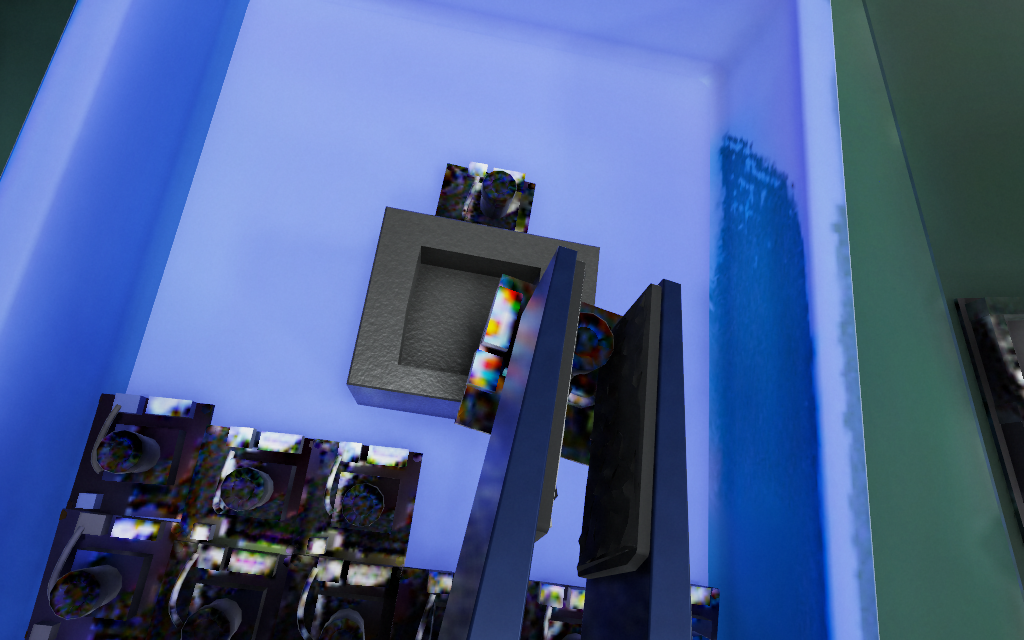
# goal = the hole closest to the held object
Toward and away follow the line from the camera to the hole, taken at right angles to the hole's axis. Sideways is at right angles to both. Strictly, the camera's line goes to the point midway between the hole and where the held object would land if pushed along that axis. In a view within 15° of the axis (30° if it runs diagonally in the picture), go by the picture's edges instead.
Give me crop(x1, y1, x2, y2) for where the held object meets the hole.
crop(190, 110, 720, 640)
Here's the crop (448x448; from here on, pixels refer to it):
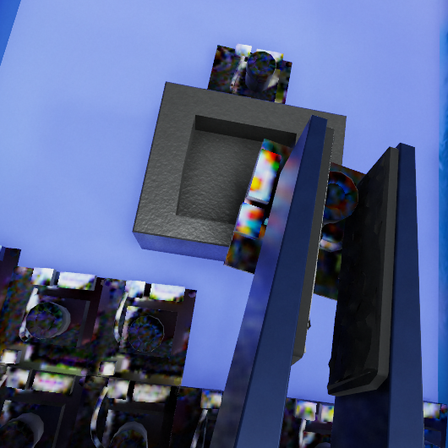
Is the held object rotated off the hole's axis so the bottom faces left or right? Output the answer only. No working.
left
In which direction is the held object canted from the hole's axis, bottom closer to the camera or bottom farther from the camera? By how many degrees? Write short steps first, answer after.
Bottom at (305,221)
20 mm back along its center line: (325,210)
If it were straight, that would be at (322,205)
The difference has a component of 2.9 px closer to the camera
At about 3.76 px/mm, that's 2.9 / 3.76 = 0.8 mm
Its upper end leans asin(0.8 / 20) = 2° that way, so its bottom points farther from the camera
Answer: farther, 2 degrees
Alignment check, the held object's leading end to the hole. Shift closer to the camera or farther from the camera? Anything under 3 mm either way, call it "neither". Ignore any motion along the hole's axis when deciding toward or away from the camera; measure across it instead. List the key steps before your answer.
Bottom at (305,221), hole at (237,172)
Gap along the axis ≈ 41.3 mm
Pushed straight in, it lands at (280,245)
Its miss has a component of 42.4 px closer to the camera
Scale that way ≈ 2.59 px/mm
Offset = 42.4 / 2.59 = 16.4 mm
Answer: farther
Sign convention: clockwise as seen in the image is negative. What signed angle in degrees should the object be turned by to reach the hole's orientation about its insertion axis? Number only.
8
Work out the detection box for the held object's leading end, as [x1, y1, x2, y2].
[223, 141, 379, 305]
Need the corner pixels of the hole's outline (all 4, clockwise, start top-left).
(193,114), (296,133), (284,232), (173,214)
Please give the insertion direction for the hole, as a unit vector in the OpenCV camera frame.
[-0.16, 0.29, 0.94]
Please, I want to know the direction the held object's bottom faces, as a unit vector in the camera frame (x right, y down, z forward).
[-0.19, 0.23, 0.95]
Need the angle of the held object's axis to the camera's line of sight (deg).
17 degrees
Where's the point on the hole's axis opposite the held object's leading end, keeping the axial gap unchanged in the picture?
(250,130)
